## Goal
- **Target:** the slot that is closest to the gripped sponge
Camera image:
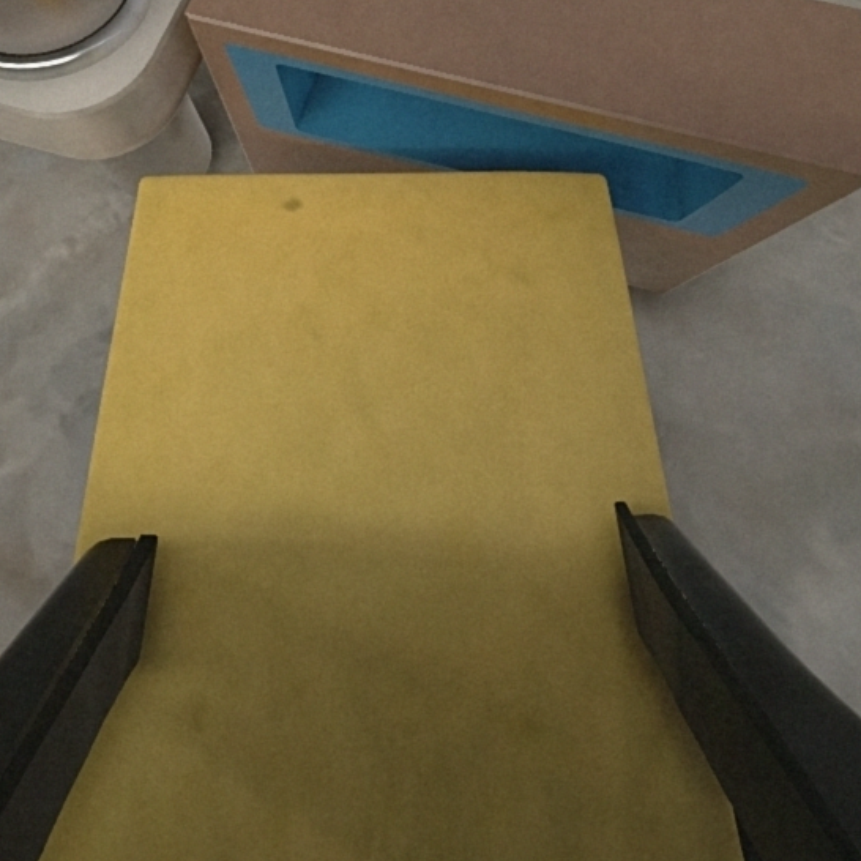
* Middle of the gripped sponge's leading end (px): (376, 195)
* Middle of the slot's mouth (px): (491, 148)
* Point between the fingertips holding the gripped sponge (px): (381, 505)
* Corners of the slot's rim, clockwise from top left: (275, 62), (749, 174), (680, 224), (291, 129)
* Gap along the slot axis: 11.7 mm
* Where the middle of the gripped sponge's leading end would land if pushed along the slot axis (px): (394, 131)
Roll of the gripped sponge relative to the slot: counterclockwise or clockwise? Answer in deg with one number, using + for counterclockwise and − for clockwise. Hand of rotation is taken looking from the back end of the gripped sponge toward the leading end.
0
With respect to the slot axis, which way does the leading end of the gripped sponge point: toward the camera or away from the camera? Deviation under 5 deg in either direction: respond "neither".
neither
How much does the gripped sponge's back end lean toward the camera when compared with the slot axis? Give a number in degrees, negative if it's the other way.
+1
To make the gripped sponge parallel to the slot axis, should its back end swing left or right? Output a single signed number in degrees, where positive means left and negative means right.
+16
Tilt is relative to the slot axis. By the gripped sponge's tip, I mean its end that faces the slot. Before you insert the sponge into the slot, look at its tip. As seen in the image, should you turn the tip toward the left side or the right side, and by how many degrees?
The right side, 16 degrees
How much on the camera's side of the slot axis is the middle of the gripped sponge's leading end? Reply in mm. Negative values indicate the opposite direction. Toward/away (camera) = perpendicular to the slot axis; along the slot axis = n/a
-2.4
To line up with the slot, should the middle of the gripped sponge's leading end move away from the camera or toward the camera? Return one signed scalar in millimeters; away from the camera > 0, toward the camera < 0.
-2.4
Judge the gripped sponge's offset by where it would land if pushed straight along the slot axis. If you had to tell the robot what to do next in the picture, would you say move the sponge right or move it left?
I'd say move it right.
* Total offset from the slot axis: 16.7 mm
